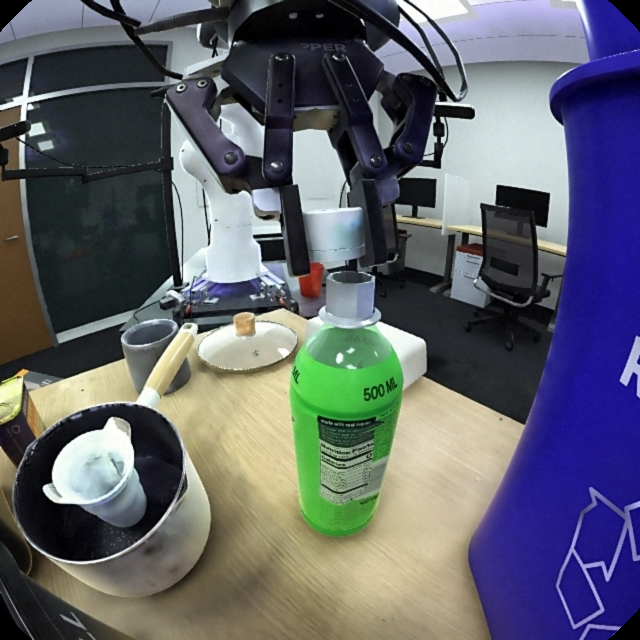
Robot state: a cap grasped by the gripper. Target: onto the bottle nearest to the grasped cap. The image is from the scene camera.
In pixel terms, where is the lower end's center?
(332, 255)
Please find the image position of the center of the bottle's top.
(351, 277)
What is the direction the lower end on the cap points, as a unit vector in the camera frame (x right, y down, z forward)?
[0.09, 0.92, 0.38]
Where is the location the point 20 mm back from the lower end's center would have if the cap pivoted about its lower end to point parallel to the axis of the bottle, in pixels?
(332, 211)
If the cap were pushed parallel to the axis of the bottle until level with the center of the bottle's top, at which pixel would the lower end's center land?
(332, 281)
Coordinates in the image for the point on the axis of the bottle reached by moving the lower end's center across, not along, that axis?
(351, 252)
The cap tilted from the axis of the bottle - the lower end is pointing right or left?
right
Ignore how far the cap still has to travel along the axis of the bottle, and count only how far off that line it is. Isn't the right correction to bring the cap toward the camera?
No
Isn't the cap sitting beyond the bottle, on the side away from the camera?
No
